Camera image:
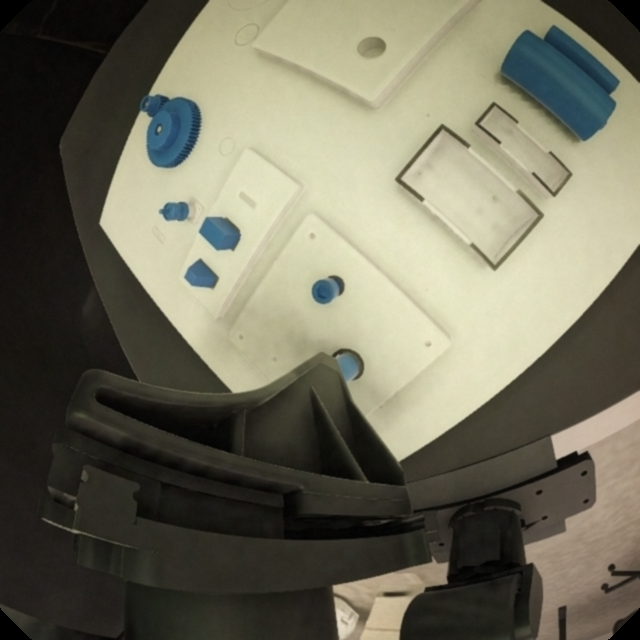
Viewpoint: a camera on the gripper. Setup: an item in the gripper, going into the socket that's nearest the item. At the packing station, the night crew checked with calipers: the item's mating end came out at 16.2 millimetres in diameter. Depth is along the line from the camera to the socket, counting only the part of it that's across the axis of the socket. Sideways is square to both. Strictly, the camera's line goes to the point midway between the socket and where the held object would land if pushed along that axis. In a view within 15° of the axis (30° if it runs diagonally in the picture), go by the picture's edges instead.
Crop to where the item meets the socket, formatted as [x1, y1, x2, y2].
[290, 310, 390, 410]
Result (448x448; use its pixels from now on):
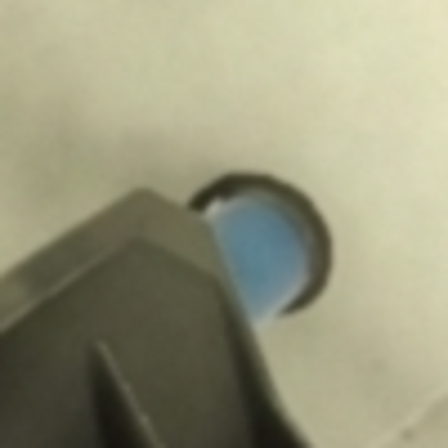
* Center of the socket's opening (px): (256, 246)
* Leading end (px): (254, 254)
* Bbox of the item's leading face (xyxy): [200, 196, 310, 311]
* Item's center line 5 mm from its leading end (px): (239, 264)
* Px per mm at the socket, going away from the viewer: 6.3
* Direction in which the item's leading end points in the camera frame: [0.47, -0.13, 0.87]
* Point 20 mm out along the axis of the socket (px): (208, 311)
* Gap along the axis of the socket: 5.3 mm
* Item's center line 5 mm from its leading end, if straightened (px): (242, 270)
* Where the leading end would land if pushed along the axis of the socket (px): (266, 238)
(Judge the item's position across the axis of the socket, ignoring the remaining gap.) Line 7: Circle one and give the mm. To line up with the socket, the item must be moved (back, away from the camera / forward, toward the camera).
Back, away from the camera, 1.9 mm
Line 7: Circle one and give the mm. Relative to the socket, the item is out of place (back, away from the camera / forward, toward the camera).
Forward, toward the camera, 1.9 mm
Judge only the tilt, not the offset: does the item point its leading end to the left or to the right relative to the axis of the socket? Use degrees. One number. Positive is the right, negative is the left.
9
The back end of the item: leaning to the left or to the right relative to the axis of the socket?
Left
